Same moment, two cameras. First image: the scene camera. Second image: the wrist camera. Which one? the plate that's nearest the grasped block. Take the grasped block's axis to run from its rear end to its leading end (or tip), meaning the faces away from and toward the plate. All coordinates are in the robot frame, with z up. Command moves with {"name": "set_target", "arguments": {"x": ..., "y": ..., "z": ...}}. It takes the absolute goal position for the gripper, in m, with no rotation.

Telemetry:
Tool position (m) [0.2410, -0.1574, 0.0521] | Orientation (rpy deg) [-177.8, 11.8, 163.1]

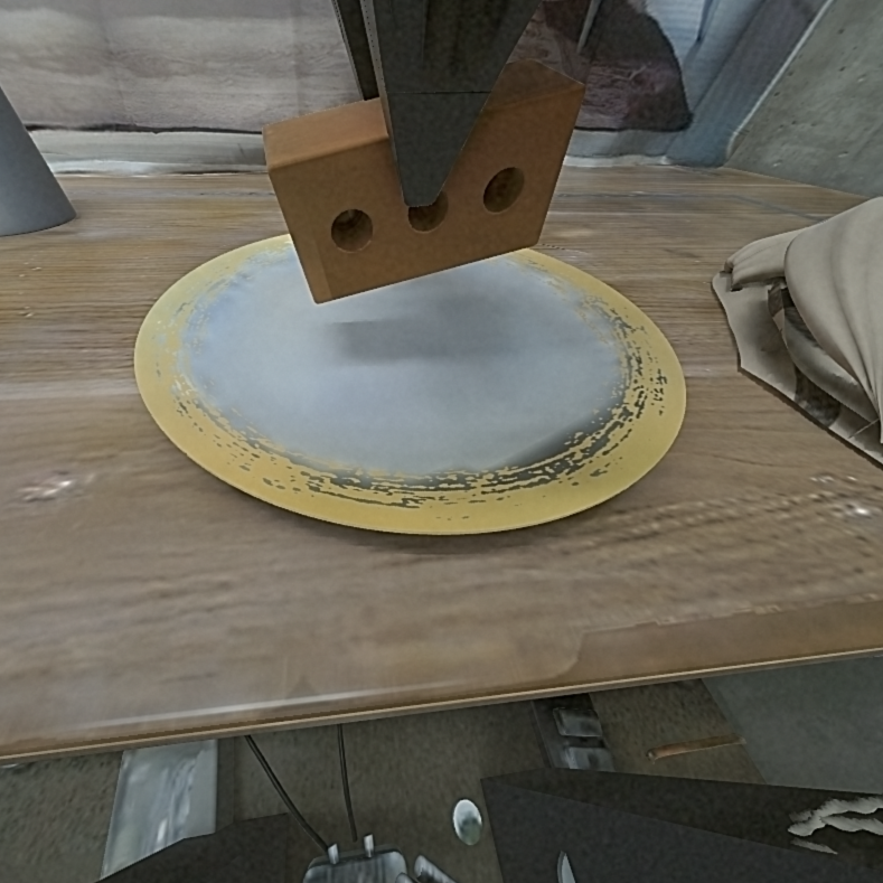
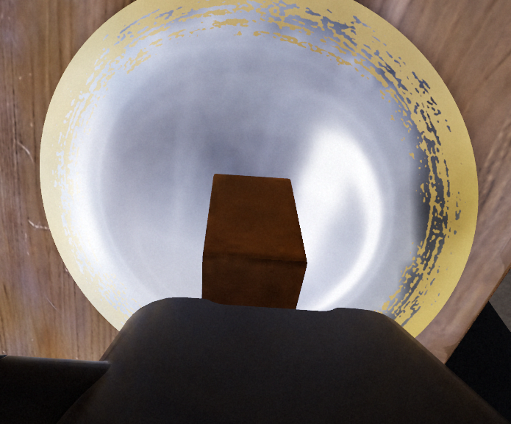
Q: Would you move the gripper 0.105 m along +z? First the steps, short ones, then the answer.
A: Now at [0.2410, -0.1574, 0.0521]
Move by [0.0000, 0.0000, 0.1050]
x: 0.2410 + 0.0000 = 0.2410
y: -0.1574 + 0.0000 = -0.1574
z: 0.0521 + 0.1050 = 0.1571
Final answer: {"name": "set_target", "arguments": {"x": 0.2410, "y": -0.1574, "z": 0.1571}}
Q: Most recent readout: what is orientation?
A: [-177.8, 11.8, 163.1]
